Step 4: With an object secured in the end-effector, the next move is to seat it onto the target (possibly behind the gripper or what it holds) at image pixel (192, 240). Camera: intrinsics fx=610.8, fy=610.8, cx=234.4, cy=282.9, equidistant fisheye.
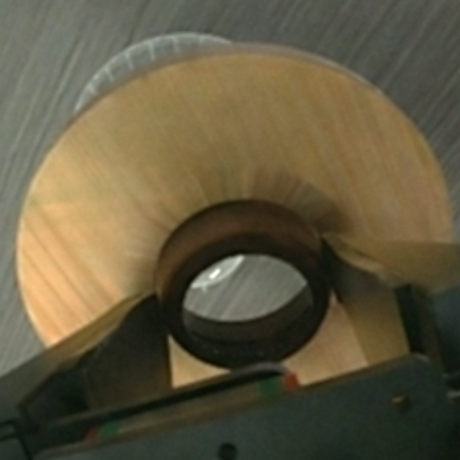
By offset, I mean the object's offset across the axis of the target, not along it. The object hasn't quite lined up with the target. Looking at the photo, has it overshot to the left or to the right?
It has overshot to the right.
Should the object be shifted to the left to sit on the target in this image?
Yes
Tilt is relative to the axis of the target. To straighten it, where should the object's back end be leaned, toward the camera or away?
It should be leaned toward the camera.
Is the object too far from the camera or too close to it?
Too far from the camera, by 1.6 mm.
